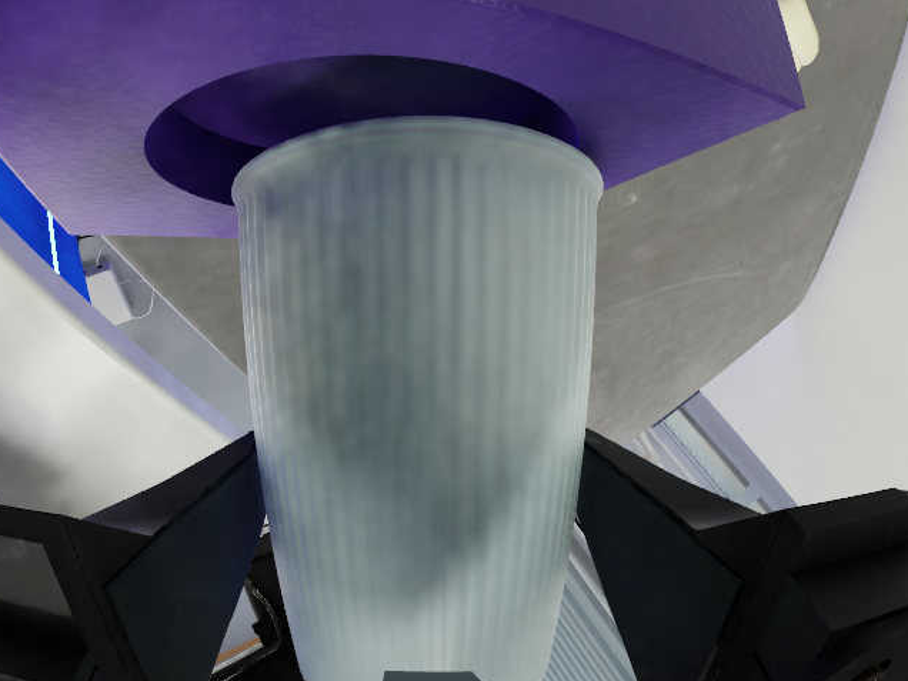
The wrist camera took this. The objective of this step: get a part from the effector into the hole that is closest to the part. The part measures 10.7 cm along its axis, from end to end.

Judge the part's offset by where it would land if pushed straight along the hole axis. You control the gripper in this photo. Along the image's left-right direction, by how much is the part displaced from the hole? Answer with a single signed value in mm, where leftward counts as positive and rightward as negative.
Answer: -12.0 mm
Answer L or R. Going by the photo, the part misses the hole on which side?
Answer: R
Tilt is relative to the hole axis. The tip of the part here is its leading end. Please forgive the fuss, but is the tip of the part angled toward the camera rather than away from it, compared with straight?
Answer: No
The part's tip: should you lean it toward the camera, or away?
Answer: toward
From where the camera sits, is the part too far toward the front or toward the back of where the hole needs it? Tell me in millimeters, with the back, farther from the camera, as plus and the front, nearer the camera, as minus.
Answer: +12.6 mm
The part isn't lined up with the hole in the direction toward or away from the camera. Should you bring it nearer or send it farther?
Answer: Nearer
